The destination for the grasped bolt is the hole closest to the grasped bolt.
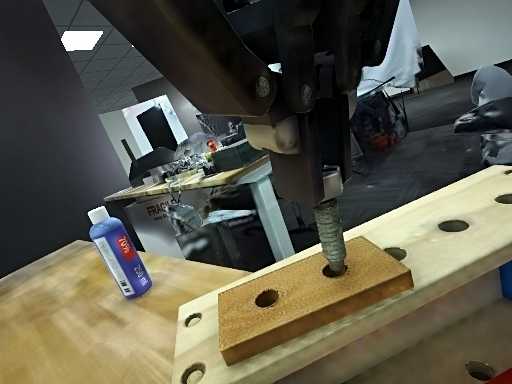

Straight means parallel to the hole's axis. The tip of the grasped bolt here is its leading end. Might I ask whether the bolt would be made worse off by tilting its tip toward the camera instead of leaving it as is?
No

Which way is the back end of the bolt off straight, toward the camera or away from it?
Toward the camera, by 5.1°.

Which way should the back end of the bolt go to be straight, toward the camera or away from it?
Away from the camera, by 5.1°.

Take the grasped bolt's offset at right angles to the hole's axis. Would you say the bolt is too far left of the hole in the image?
No

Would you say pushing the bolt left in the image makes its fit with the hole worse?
No

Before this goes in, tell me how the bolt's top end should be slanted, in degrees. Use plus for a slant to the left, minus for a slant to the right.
+4.5°
